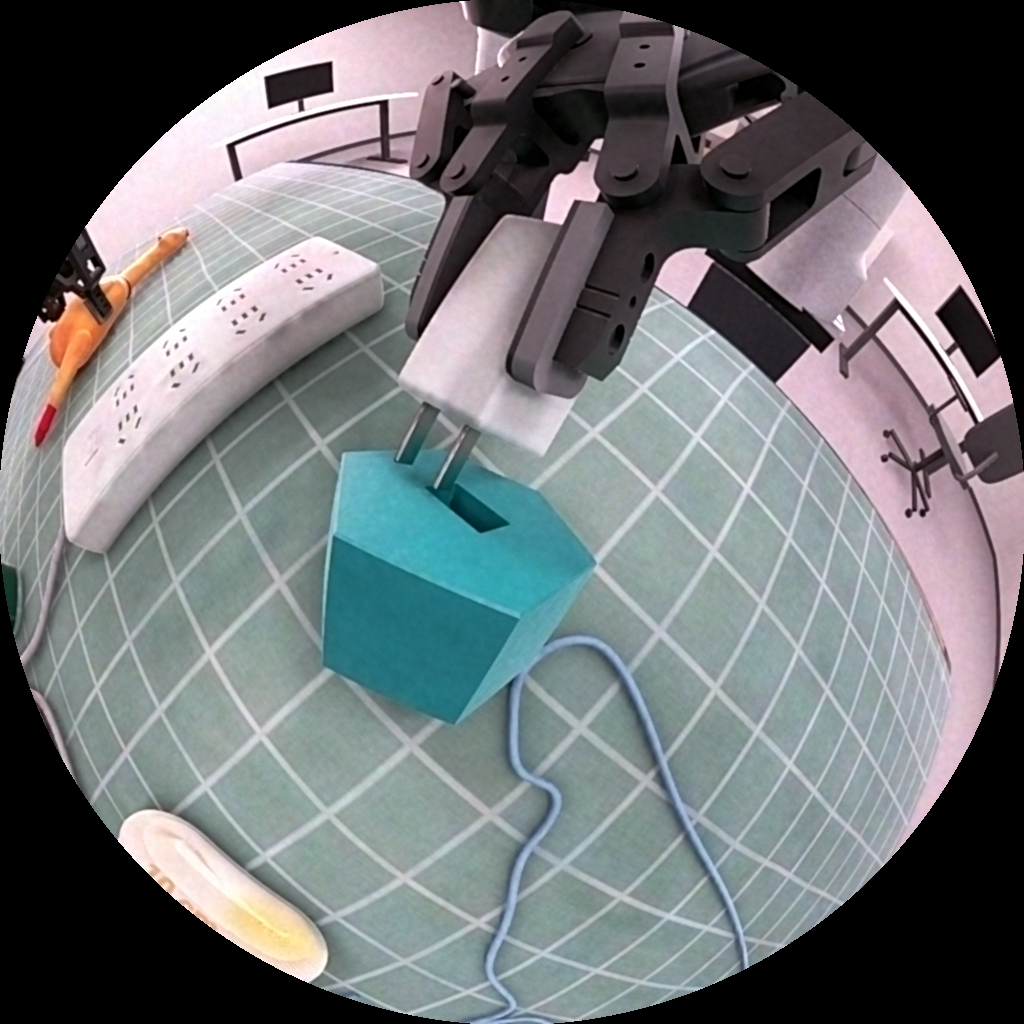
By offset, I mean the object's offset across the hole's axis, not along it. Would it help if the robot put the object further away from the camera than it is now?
No
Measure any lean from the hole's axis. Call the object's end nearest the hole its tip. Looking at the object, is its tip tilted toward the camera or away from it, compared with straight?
toward
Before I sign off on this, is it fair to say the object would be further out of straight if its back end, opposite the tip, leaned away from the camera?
Yes
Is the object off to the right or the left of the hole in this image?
The left
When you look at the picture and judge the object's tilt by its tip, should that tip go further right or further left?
The tip should go further right.
